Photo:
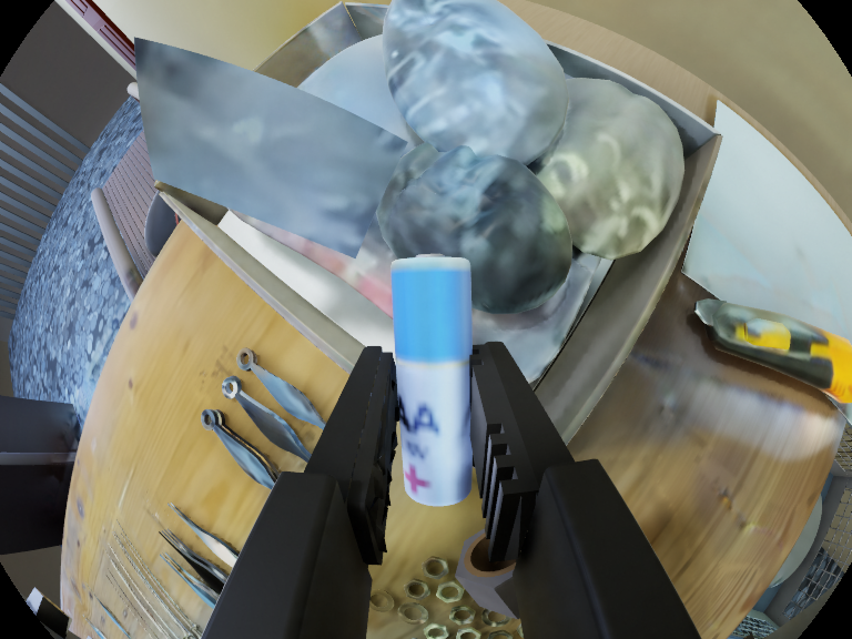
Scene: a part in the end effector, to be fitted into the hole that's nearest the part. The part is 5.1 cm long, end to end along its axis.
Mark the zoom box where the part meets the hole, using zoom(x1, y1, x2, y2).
zoom(130, 129, 640, 639)
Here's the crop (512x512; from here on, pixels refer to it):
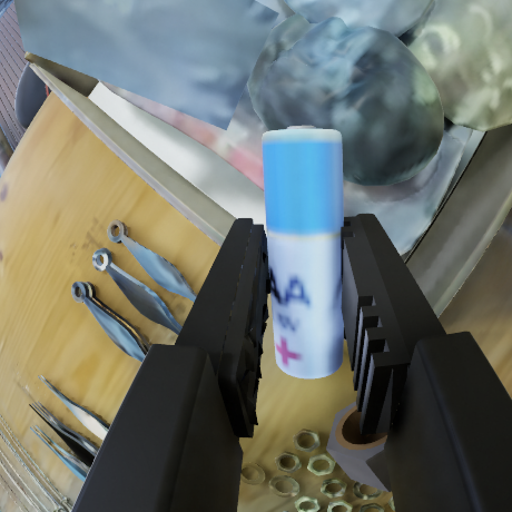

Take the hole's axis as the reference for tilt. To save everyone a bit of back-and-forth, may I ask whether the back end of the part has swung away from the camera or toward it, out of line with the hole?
Toward

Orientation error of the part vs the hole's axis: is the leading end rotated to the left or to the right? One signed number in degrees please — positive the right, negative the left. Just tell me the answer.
-24

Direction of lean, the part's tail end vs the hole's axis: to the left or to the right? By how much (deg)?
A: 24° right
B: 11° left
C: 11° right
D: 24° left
A

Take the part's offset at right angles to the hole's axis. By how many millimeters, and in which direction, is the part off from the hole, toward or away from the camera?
5.9 mm toward the camera

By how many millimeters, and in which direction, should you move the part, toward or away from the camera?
5.9 mm away from the camera

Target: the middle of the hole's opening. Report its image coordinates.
(371, 421)

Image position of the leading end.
(309, 362)

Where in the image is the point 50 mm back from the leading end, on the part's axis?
(302, 131)

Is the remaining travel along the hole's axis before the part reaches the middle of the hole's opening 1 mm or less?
no

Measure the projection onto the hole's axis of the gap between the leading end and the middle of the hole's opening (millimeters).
30.1 mm

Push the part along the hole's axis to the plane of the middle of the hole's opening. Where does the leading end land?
(363, 441)

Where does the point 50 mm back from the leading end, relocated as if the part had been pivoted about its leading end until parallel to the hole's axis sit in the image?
(195, 165)
